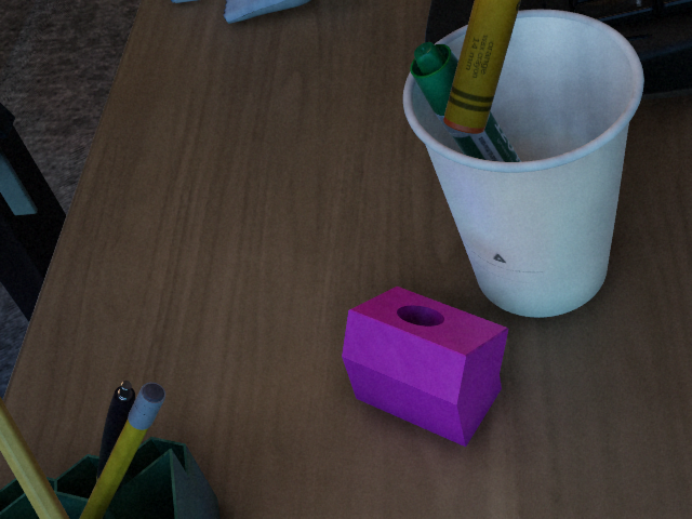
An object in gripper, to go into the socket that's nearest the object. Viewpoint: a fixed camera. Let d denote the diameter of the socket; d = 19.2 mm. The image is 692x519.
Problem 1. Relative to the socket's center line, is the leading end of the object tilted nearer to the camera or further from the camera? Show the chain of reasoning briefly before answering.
If it were straight, the object would be seen about 76° from end-on
It's seen about 73° from end-on
Its tail end leans 76 - 73 = 3° nearer to the camera, so its leading end points further from the camera
Final answer: further

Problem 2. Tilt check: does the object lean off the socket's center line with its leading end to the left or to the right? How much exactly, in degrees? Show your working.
Leading end at (463, 126)
30 mm back along its center line: (484, 48)
If it were straight, that would be at (477, 46)
The difference has a component of 7.2 px to the right
At about 2.78 px/mm, that's 7.2 / 2.78 = 2.6 mm
Its tail end leans asin(2.6 / 30) = 5° that way, so its leading end points to the left
Final answer: left, 5 degrees

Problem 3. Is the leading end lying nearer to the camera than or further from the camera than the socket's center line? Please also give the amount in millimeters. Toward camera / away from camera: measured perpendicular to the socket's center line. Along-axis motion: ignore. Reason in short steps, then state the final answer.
Leading end at (463, 126), socket at (420, 315)
Gap along the axis ≈ 78.8 mm
Pushed straight in, it lands at (429, 317)
Its miss has a component of 0.6 px nearer to the camera
Scale that way ≈ 1.01 px/mm
Offset = 0.6 / 1.01 = 0.6 mm
Final answer: nearer, 0.6 mm

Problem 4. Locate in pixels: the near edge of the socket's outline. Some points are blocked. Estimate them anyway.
(418, 325)

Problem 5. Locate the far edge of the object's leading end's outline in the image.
(464, 120)

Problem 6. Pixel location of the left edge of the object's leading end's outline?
(443, 121)

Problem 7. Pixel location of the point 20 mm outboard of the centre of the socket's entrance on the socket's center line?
(428, 269)

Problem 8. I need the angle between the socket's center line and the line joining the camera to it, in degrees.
66 degrees

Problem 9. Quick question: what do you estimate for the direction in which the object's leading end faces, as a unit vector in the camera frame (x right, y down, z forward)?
[-0.21, 0.88, 0.42]

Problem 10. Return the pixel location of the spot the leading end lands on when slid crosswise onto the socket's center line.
(453, 124)
